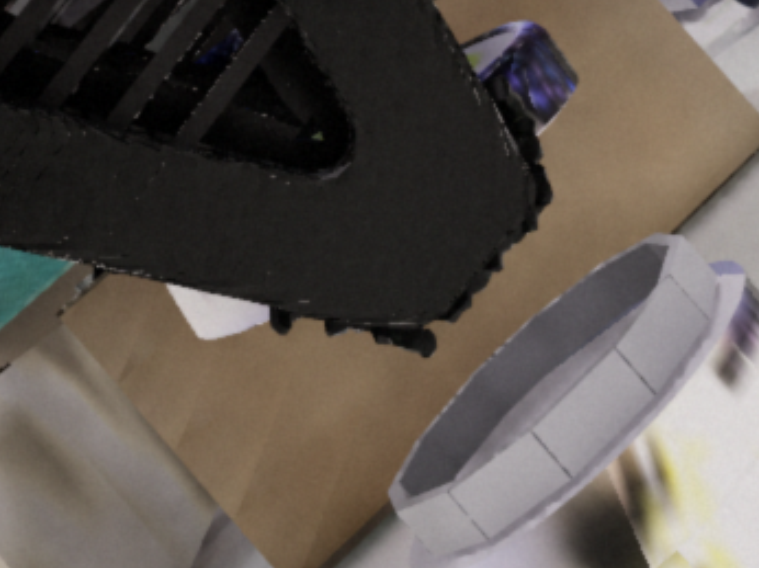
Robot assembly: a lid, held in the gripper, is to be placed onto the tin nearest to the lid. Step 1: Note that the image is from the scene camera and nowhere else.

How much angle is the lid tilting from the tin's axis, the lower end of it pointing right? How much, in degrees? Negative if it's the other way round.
-7
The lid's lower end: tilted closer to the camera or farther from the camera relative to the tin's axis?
farther
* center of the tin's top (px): (532, 363)
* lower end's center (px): (388, 201)
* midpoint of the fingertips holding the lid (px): (459, 227)
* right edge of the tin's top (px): (674, 230)
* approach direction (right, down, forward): [0.66, 0.75, -0.07]
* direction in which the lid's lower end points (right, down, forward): [0.55, 0.83, 0.02]
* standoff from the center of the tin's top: 19.5 mm
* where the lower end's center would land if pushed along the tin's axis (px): (530, 364)
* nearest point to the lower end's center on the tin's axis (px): (390, 200)
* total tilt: 10 degrees
